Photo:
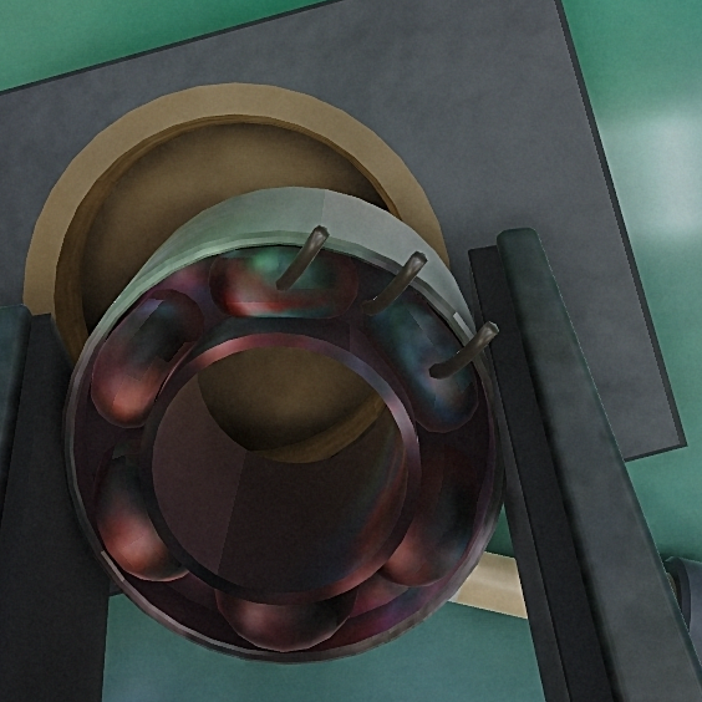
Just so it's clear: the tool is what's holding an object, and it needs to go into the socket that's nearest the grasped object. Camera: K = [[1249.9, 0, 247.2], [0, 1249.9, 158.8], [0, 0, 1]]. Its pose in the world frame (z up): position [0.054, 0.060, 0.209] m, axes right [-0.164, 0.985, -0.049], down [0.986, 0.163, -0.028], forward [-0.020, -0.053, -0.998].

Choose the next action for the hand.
Swing the object's back end 8 degrees toward the top of the picture, pivoting on its leading end. Move the object 8.1 mm to the left and 7.4 mm toward the top of the picture. Then guide it straight in.

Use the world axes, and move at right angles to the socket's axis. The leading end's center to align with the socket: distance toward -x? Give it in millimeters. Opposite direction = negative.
6.0

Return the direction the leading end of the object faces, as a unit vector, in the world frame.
[-0.15, 0.01, -0.99]

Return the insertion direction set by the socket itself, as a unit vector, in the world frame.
[0.00, 0.00, -1.00]

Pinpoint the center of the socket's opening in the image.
(236, 297)

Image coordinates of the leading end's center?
(295, 364)

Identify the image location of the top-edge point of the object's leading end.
(294, 185)

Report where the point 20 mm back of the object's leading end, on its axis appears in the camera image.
(287, 414)

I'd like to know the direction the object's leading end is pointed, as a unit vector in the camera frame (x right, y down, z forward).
[0.08, -0.12, 0.99]

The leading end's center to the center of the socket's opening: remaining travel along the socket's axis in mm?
Hard to tell when looking along the axis: probably 4 to 22 mm. A side view would settle it.

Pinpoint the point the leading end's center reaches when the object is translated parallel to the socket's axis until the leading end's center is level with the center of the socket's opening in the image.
(296, 353)

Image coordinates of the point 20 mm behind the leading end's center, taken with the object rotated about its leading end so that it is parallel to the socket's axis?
(293, 388)
